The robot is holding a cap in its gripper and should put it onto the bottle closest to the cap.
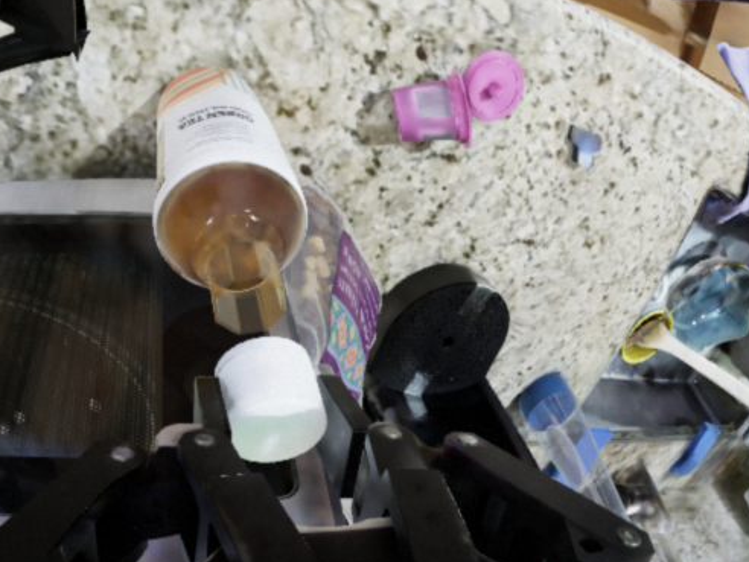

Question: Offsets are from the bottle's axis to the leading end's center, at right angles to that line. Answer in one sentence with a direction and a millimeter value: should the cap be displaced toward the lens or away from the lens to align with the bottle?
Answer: It should be displaced 8.4 mm toward the lens.
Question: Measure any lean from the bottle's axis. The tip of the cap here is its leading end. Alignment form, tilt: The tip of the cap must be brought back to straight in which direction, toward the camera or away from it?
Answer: The tip must be brought back 3° away from the camera.
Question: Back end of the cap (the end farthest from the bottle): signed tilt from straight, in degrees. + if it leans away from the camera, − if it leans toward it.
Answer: 3°
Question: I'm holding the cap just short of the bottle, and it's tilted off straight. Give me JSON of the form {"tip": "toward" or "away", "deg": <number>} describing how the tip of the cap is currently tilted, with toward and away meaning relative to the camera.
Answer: {"tip": "toward", "deg": 3}
